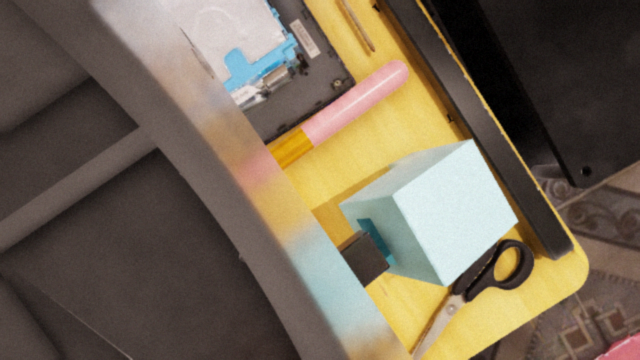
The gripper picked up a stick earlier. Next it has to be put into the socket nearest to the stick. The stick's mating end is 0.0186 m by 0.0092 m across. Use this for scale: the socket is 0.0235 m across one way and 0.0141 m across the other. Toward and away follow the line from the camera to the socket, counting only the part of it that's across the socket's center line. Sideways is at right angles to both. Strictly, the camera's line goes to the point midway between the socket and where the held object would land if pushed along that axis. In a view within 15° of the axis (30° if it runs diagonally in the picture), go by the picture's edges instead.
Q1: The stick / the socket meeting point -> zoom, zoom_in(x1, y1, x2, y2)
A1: zoom_in(330, 190, 430, 290)
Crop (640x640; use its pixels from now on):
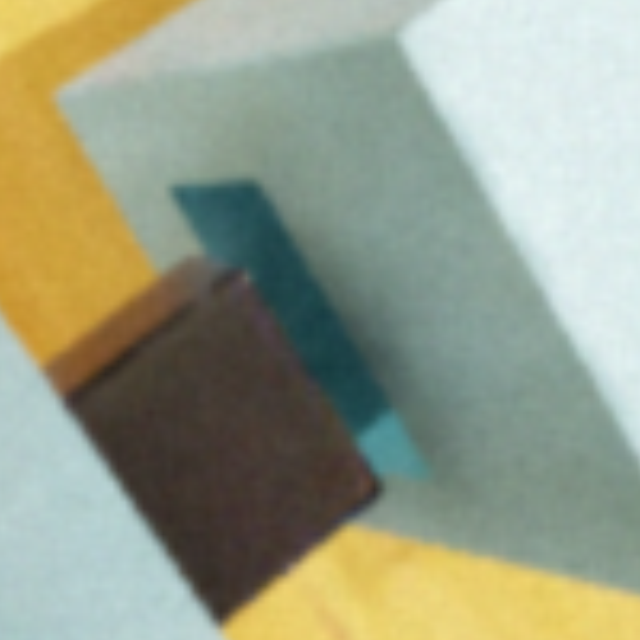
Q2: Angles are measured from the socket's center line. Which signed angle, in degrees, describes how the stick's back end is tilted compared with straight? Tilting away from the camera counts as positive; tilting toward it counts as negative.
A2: +11°
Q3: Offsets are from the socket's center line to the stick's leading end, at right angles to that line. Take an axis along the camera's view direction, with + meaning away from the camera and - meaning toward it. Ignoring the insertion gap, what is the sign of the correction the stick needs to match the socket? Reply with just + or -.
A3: +
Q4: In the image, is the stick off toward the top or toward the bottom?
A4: Bottom
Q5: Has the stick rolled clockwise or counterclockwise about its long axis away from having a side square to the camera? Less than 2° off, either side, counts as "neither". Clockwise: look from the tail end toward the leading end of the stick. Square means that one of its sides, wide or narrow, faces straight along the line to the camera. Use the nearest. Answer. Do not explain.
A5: Clockwise
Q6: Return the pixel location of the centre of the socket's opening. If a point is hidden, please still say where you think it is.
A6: (294, 327)
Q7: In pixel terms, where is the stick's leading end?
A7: (292, 366)
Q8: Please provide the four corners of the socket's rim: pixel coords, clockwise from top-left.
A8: (166, 185), (258, 179), (435, 482), (327, 461)
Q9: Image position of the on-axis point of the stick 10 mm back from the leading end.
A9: (173, 457)
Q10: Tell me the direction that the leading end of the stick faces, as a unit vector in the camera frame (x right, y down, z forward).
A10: [0.81, -0.56, 0.18]
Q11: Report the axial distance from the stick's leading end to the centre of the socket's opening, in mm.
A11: 3.8 mm
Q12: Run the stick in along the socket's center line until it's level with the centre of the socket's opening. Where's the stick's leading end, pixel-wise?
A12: (333, 334)
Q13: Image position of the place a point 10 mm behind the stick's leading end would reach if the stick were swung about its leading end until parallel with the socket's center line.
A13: (178, 453)
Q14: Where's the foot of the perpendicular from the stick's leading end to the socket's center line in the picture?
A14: (254, 358)
